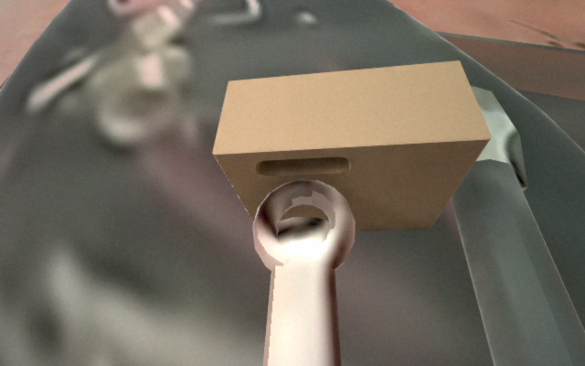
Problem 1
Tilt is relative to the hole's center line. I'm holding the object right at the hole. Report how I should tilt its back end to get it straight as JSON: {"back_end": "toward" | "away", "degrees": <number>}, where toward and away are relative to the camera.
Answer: {"back_end": "away", "degrees": 10}
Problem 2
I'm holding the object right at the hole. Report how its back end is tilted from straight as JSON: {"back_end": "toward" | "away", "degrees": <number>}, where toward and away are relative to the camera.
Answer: {"back_end": "toward", "degrees": 10}
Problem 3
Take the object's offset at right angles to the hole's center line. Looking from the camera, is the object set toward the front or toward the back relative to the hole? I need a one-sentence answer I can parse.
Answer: It is set toward the back.
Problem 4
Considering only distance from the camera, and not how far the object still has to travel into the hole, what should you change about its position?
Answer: Move it closer to the camera
